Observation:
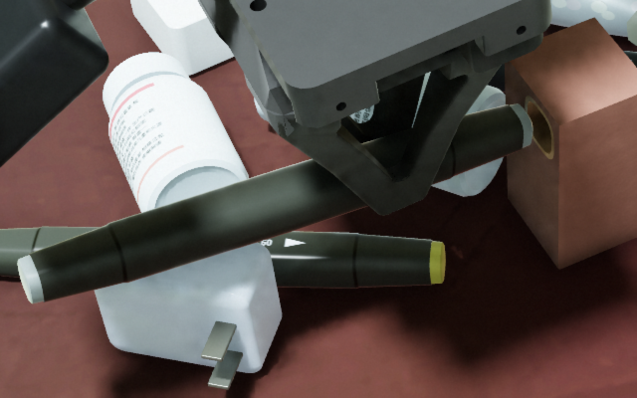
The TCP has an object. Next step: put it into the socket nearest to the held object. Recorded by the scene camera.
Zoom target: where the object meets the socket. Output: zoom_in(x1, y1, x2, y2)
zoom_in(450, 60, 570, 180)
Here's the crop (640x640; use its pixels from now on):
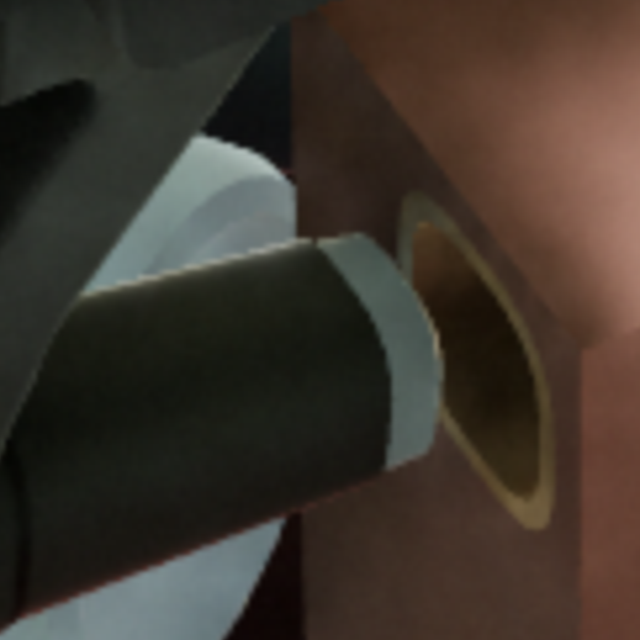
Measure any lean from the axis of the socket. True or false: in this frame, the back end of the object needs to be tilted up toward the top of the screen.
False
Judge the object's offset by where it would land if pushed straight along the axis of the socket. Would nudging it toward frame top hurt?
Yes
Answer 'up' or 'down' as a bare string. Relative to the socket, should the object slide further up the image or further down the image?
down
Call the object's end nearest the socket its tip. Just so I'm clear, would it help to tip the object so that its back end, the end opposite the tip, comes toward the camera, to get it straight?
No
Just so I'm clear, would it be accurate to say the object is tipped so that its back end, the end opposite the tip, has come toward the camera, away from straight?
Yes
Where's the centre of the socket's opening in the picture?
(475, 361)
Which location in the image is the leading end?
(397, 341)
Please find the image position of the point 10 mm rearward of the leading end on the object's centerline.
(229, 394)
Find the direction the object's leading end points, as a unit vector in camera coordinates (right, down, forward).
[0.92, -0.29, 0.26]
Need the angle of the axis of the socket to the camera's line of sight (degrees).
71
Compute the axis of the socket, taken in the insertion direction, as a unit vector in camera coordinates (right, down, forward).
[0.91, -0.36, 0.21]
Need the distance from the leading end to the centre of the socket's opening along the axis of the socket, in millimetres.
3
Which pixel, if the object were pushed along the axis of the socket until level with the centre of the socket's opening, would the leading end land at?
(447, 322)
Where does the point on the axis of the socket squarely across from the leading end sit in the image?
(426, 380)
